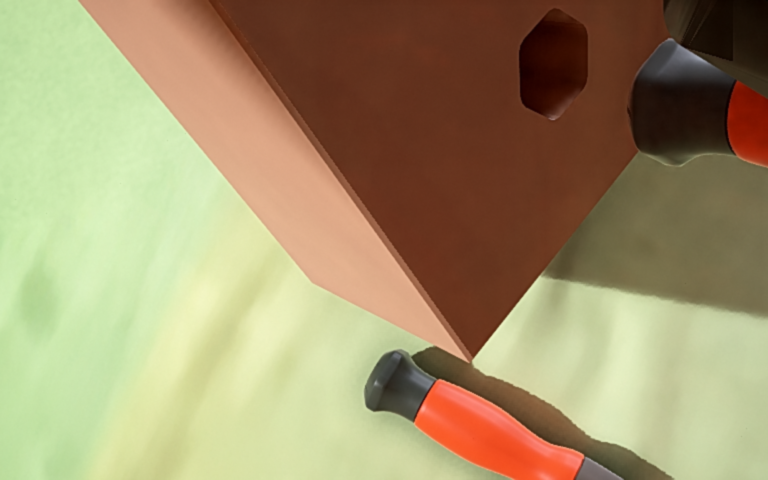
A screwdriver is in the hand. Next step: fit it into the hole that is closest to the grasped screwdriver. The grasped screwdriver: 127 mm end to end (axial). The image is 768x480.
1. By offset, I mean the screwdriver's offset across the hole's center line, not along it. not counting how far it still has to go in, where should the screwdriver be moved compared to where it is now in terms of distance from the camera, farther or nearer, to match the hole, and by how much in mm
farther, 12.5 mm
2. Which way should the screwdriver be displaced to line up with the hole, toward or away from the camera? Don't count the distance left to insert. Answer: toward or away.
away
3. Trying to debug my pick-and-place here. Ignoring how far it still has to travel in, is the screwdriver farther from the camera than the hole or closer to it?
Closer
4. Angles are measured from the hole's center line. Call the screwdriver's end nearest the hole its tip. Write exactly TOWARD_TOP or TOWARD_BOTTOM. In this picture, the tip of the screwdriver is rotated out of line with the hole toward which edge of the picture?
TOWARD_BOTTOM
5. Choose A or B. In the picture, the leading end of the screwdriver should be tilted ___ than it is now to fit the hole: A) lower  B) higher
B
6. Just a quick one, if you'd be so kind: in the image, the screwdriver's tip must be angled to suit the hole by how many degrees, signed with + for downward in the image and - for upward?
-4°
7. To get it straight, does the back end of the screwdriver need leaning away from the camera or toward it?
Toward the camera
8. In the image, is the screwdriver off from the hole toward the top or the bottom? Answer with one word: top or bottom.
bottom
